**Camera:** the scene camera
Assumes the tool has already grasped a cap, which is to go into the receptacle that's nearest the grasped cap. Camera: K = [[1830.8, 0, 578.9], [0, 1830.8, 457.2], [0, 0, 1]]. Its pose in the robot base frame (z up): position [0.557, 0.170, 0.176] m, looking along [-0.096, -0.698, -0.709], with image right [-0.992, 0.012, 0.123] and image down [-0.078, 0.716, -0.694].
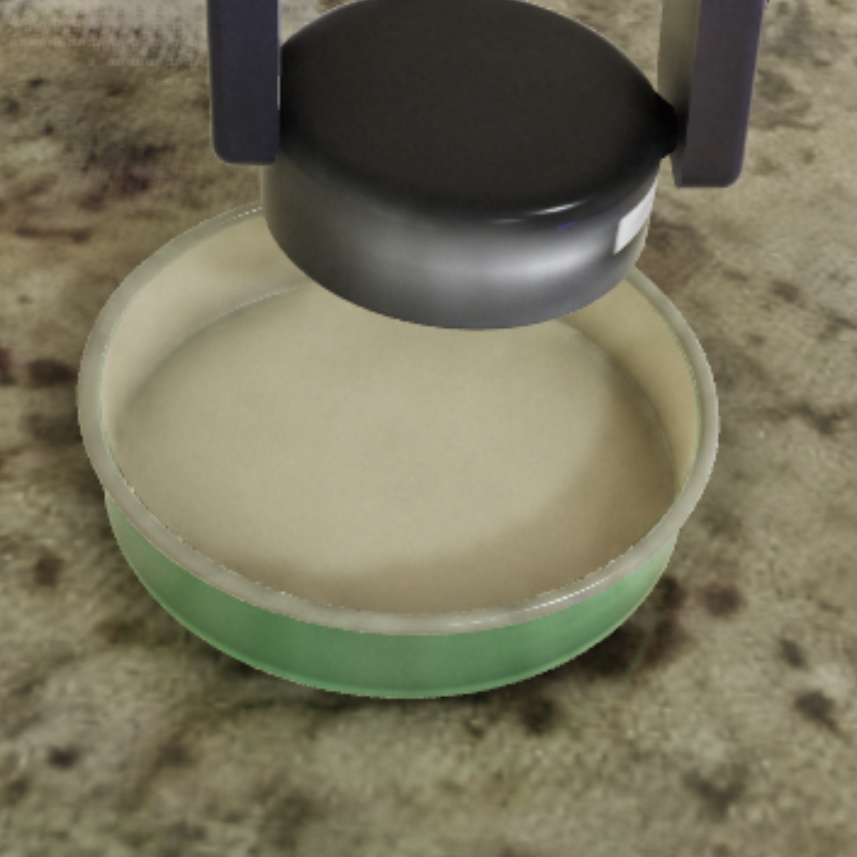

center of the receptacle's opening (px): [405, 377]
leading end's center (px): [455, 204]
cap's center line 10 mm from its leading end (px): [464, 125]
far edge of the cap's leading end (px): [463, 94]
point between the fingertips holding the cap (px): [463, 128]
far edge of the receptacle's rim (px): [423, 192]
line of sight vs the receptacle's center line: 47°
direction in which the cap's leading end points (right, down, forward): [-0.13, 0.70, 0.70]
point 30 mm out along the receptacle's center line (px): [421, 170]
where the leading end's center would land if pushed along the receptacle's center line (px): [436, 403]
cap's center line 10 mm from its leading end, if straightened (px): [463, 125]
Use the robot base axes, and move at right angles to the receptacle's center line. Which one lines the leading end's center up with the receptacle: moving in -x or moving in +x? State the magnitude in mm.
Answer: 3.8 mm +x
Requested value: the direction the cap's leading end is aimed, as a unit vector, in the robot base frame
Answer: [0.01, 0.01, -1.00]
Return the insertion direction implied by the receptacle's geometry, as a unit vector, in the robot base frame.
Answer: [0.00, 0.00, -1.00]
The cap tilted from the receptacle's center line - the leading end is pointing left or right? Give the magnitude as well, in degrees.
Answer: 1° left
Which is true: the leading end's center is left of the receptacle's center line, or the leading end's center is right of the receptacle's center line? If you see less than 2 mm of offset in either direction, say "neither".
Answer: right
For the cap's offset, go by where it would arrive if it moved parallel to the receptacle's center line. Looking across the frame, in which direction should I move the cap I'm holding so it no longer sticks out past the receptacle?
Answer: To the left.
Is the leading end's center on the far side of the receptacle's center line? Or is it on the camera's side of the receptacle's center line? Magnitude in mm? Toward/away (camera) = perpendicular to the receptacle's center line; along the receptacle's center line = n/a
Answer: 3.9 mm to the camera's side
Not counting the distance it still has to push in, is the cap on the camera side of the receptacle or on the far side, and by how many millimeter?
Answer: On the camera side, 3.9 mm.
